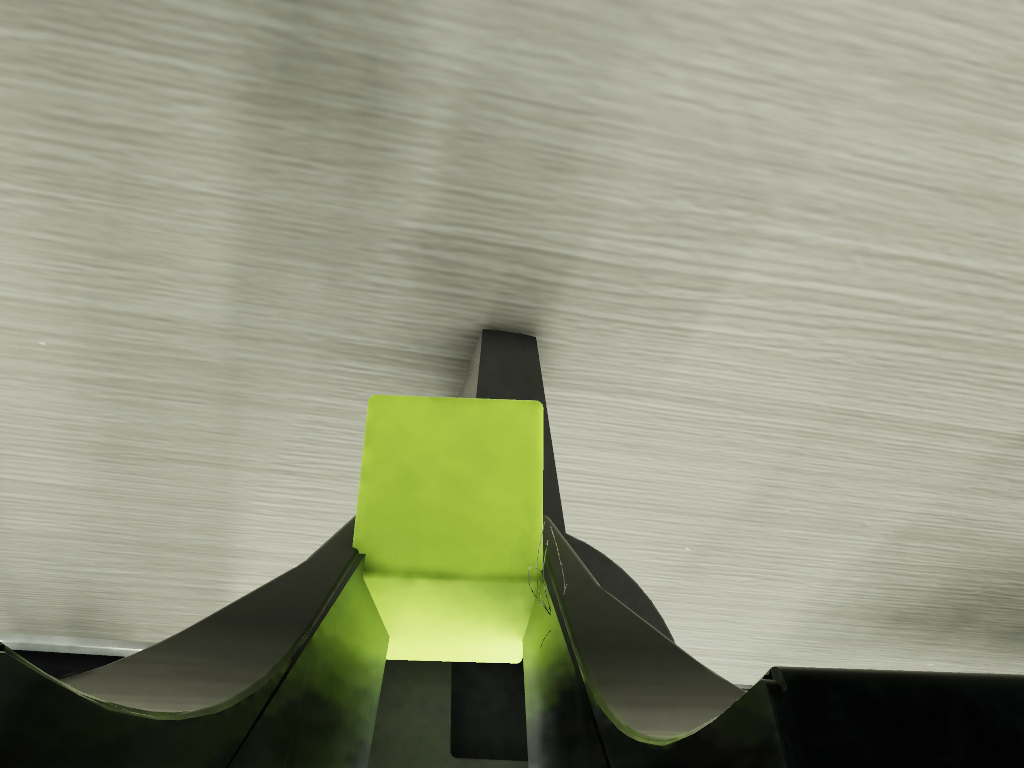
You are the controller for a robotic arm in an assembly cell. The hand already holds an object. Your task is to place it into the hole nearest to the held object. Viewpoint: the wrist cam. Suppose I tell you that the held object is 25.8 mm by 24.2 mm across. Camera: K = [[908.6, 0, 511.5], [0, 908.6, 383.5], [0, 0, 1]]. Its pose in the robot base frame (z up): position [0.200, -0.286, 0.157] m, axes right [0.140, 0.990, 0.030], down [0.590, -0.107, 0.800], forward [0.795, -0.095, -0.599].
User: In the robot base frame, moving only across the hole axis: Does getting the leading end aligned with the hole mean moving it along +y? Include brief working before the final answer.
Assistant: Move right ≈ 20.0 mm, along [0.39, 0.92, 0.03]
Move toward the bottom of the picture ≈ 5.5 mm, along [-0.01, -0.03, 1.00]
y: 20.0 × 0.92 + 5.5 × -0.03 = 18.2 mm
=> yes
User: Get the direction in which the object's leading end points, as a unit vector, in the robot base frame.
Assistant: [0.97, -0.18, -0.15]
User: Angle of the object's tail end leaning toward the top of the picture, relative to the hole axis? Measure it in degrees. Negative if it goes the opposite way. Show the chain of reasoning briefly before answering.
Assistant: Leading end at (456, 589)
50 mm back along its center line: (451, 483)
If it were straight, that would be at (532, 439)
The difference has a component of 48.5 px toward the bottom of the picture
At about 6.3 px/mm, that's 48.5 / 6.3 = 7.7 mm
Its tail end leans asin(7.7 / 50) = 9° that way, so its leading end points toward the top of the picture
=> -9
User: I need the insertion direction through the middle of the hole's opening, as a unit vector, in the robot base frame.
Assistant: [0.92, -0.39, 0.00]
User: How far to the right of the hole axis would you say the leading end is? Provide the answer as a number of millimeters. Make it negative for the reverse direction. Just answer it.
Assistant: -20.0
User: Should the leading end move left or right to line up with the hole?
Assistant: right
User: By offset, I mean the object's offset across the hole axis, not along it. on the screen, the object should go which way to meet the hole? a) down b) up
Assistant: a
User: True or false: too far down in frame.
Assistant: False
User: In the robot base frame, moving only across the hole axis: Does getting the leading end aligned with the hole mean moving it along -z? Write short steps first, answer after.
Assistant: Move right ≈ 20.0 mm, along [0.39, 0.92, 0.03]
Move toward the bottom of the picture ≈ 5.5 mm, along [-0.01, -0.03, 1.00]
z: 20.0 × 0.03 + 5.5 × 1.0 = 6.1 mm
=> no
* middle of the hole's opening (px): (520, 682)
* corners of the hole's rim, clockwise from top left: (452, 605), (582, 616), (594, 764), (450, 757)
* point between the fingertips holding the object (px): (456, 499)
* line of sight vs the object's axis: 16°
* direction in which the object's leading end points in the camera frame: [-0.04, 0.48, 0.88]
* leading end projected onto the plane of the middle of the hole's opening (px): (426, 647)
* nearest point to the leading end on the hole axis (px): (563, 629)
